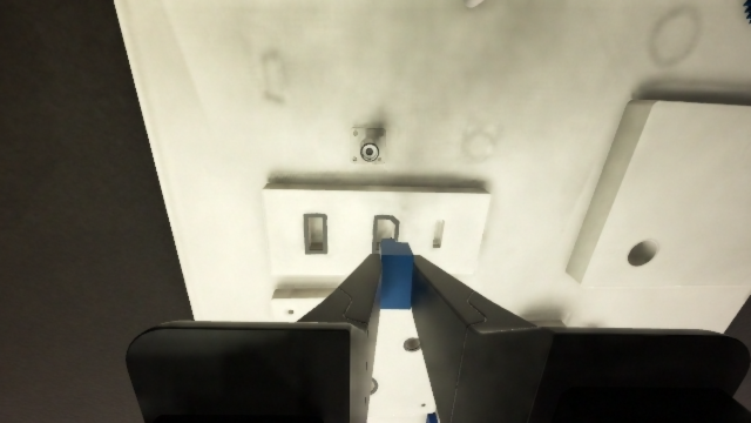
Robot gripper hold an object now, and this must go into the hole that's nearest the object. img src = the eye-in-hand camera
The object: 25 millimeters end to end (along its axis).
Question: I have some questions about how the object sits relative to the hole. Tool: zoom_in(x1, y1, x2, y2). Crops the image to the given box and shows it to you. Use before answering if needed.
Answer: zoom_in(330, 190, 470, 330)
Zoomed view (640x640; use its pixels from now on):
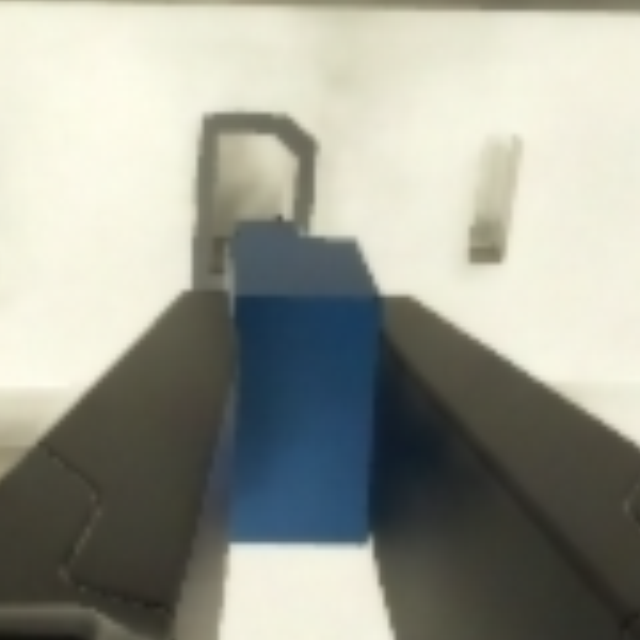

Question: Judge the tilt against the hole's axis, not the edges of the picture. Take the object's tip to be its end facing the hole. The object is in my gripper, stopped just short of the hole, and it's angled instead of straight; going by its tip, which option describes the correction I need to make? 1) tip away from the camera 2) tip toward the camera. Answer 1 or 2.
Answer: 2

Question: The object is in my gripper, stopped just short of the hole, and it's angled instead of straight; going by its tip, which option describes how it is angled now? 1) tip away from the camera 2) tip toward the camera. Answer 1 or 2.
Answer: 1
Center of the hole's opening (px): (254, 204)
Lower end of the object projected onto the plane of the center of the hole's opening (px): (248, 187)
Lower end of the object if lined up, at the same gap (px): (284, 325)

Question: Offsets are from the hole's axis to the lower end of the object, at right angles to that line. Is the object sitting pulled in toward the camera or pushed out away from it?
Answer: Pulled in toward the camera, 2.4 mm.

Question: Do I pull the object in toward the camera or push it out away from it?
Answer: Push it out away from the camera, 2.4 mm.
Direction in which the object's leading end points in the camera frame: [-0.02, -0.21, 0.98]
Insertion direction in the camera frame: [-0.09, -0.39, 0.92]
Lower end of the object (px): (278, 305)
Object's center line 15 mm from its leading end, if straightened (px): (301, 398)
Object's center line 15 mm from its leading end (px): (291, 369)
